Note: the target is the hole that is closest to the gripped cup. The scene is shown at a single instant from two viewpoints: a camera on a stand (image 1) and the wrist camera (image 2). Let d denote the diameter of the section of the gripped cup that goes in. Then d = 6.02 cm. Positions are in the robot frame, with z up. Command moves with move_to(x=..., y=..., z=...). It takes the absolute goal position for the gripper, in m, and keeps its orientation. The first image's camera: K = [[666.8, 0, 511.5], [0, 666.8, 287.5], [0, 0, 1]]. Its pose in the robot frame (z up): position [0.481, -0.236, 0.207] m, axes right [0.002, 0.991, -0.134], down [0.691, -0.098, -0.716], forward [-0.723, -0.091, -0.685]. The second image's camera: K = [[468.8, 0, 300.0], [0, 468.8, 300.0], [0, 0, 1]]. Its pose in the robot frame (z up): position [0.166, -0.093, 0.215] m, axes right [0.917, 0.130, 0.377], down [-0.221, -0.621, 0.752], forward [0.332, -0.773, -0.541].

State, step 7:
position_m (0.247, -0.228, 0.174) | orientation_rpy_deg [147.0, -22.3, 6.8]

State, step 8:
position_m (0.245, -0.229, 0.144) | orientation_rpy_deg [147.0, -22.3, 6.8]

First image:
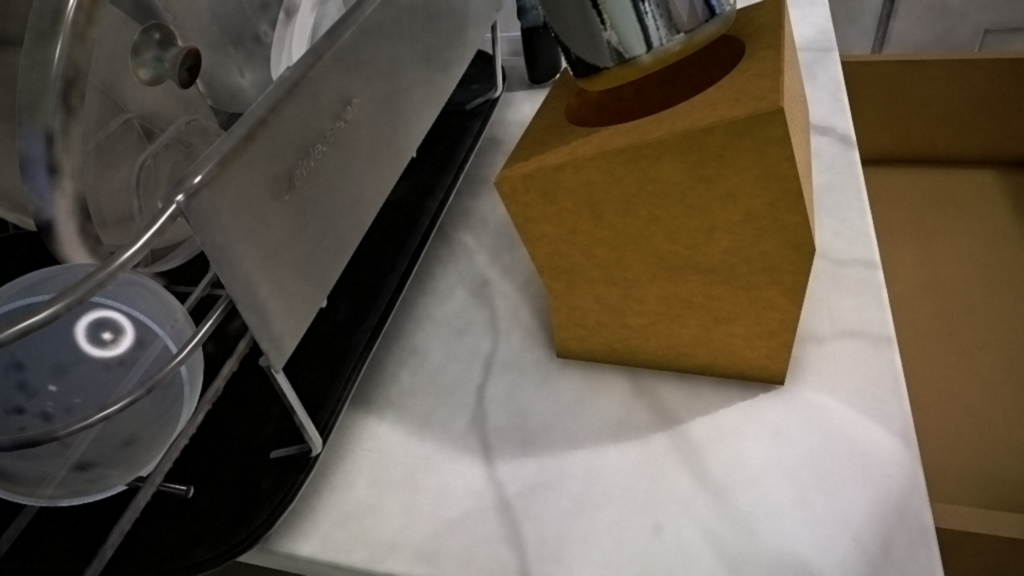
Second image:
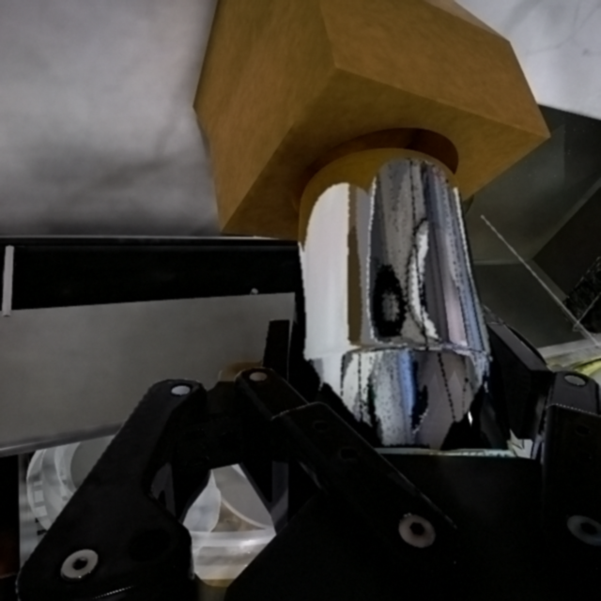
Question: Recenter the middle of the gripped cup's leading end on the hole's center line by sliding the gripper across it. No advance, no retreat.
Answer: move_to(x=0.247, y=-0.233, z=0.143)

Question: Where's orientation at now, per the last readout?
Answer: [147.0, -22.3, 6.8]
